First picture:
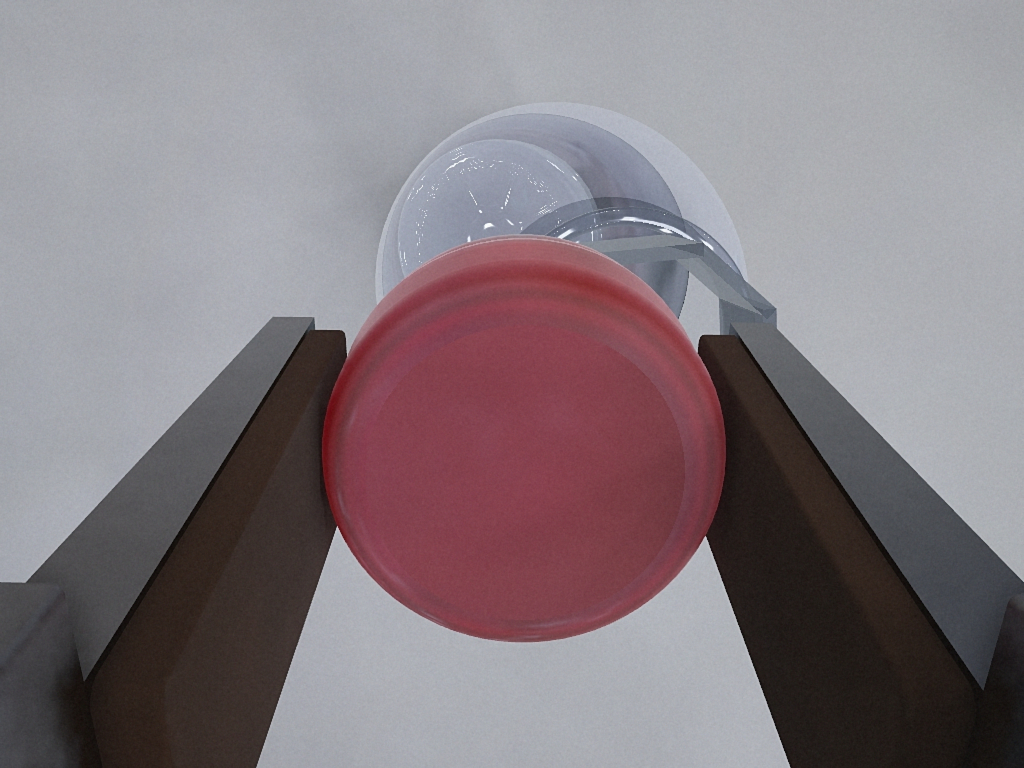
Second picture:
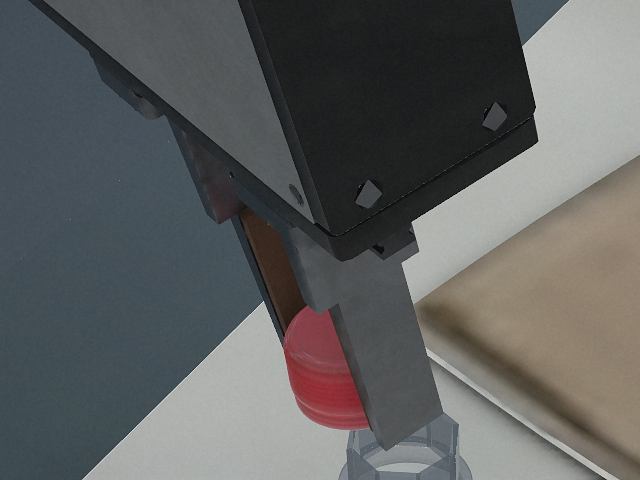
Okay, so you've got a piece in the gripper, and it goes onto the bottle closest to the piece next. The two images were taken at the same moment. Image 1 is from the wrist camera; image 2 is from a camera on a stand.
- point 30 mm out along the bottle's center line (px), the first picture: (768, 461)
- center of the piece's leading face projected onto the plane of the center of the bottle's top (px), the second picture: (362, 403)
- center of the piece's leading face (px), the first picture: (520, 402)
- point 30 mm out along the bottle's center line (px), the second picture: (398, 340)
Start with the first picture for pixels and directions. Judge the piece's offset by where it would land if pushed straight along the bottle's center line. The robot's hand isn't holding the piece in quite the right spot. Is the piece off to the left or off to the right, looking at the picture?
It's off to the left.
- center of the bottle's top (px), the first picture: (658, 371)
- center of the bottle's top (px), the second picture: (402, 437)
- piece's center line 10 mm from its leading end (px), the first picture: (522, 440)
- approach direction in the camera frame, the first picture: [-0.10, -0.22, 0.97]
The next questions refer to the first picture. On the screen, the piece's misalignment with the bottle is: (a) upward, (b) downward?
(b) downward
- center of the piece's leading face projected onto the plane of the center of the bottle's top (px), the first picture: (514, 387)
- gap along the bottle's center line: 6.1 mm
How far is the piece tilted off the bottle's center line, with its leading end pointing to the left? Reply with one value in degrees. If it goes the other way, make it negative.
-5
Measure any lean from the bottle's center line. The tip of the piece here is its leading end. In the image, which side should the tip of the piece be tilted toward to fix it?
Left
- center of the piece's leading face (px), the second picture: (361, 384)
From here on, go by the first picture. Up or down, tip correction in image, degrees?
Down 5°
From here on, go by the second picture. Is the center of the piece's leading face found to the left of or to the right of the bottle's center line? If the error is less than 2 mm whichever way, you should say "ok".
left
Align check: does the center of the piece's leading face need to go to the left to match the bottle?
no
